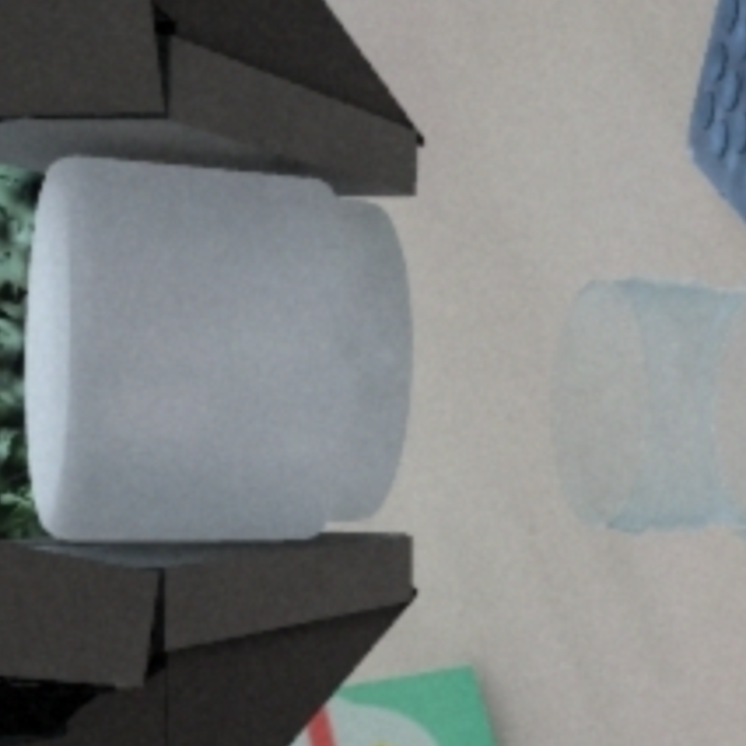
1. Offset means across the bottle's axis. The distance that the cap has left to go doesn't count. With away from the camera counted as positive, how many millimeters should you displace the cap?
2.0 mm

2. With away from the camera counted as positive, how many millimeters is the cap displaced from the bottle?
-2.0 mm

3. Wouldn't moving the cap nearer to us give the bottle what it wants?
No

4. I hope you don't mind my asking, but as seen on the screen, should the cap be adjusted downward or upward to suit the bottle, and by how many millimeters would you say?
Downward, 3.3 mm

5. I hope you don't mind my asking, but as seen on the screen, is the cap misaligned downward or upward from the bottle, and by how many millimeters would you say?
Upward, 3.3 mm

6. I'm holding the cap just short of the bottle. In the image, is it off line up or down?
up
